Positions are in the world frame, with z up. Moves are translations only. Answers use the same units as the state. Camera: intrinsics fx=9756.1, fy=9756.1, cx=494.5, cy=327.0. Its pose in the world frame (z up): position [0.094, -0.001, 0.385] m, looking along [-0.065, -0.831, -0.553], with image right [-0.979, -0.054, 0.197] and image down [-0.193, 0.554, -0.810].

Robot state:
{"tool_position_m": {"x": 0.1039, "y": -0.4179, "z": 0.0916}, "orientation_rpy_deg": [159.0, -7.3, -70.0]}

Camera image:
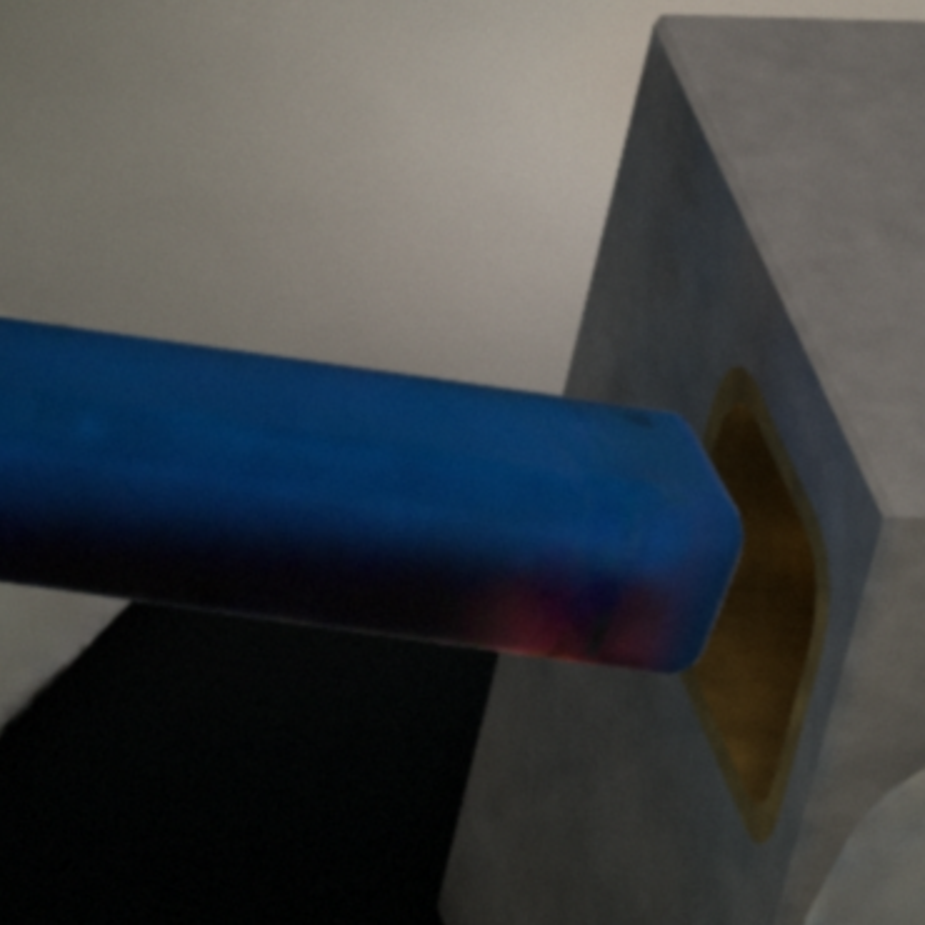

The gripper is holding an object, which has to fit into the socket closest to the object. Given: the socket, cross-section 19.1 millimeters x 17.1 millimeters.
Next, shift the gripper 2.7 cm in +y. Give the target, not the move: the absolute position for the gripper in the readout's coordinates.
{"x": 0.1039, "y": -0.3909, "z": 0.0916}
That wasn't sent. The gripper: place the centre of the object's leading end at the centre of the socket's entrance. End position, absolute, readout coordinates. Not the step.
{"x": 0.1004, "y": -0.4210, "z": 0.0866}
